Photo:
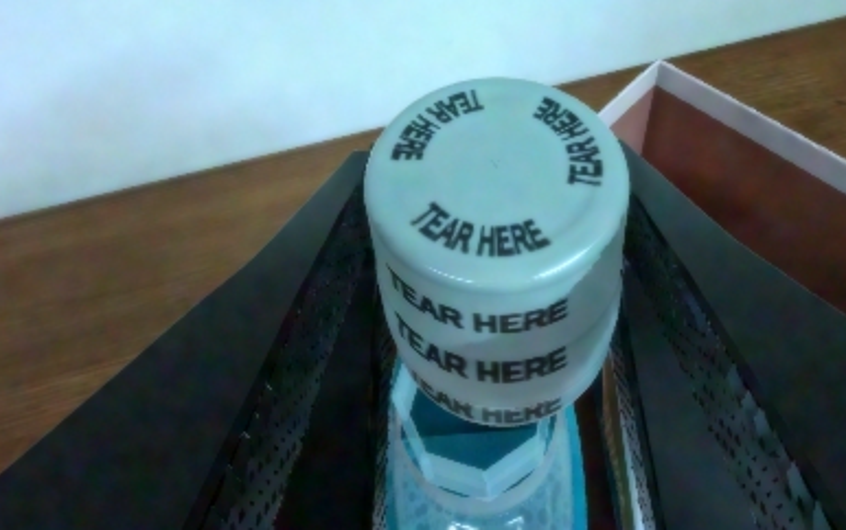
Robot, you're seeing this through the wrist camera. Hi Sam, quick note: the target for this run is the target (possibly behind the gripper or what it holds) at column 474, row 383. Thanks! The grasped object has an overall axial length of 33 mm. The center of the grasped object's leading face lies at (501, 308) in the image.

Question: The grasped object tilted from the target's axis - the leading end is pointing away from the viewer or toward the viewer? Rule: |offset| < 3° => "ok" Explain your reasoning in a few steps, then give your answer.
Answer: If it were straight, the grasped object would be seen about 24° from end-on
It's seen about 28° from end-on
Its top leans 28 - 24 = 4° away from the viewer, so its leading end points toward the viewer
So: Toward

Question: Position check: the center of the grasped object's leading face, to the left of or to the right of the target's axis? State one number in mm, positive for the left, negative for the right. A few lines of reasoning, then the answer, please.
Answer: Leading end at (501, 308), target at (474, 383)
Gap along the axis ≈ 18.4 mm
Pushed straight on, it lands at (503, 358)
Its miss has a component of 30.4 px to the right
Scale that way ≈ 6.13 px/mm
Offset = 30.4 / 6.13 = 5.0 mm
So: -5.0

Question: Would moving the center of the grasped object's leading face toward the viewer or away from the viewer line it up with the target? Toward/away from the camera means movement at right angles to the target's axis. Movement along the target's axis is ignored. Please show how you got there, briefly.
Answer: Leading end at (501, 308), target at (474, 383)
Gap along the axis ≈ 18.4 mm
Pushed straight on, it lands at (503, 358)
Its miss has a component of 22.2 px away from the viewer
Scale that way ≈ 6.65 px/mm
Offset = 22.2 / 6.65 = 3.3 mm
So: Toward

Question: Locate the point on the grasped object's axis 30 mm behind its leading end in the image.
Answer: (495, 175)

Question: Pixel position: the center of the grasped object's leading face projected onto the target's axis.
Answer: (468, 334)
